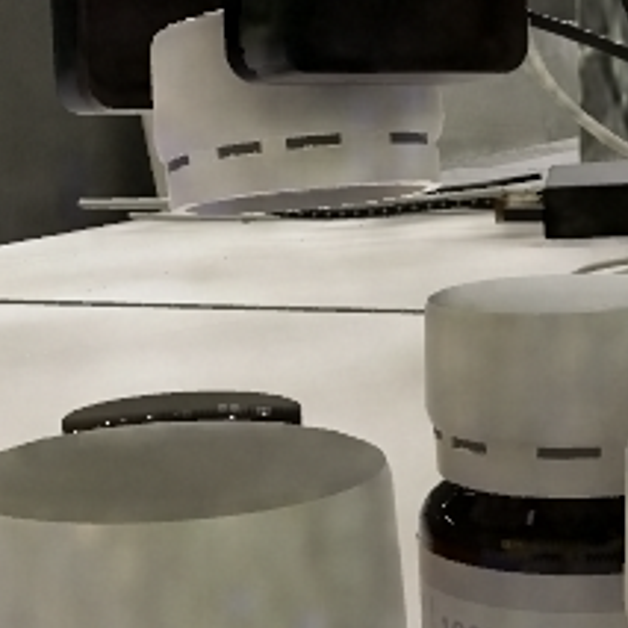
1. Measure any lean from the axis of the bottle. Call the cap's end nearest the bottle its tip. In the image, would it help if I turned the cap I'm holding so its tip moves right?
No
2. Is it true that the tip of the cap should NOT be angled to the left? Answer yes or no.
no
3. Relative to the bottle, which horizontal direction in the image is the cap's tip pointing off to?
Right
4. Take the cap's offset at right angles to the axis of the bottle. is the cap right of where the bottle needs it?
yes
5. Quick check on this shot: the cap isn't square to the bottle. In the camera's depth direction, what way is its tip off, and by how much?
Toward the camera, 9°
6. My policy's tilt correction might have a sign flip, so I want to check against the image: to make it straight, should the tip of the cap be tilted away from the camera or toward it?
The tip should be tilted away from the camera.
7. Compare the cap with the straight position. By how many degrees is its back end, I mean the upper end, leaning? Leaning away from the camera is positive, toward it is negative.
+9°
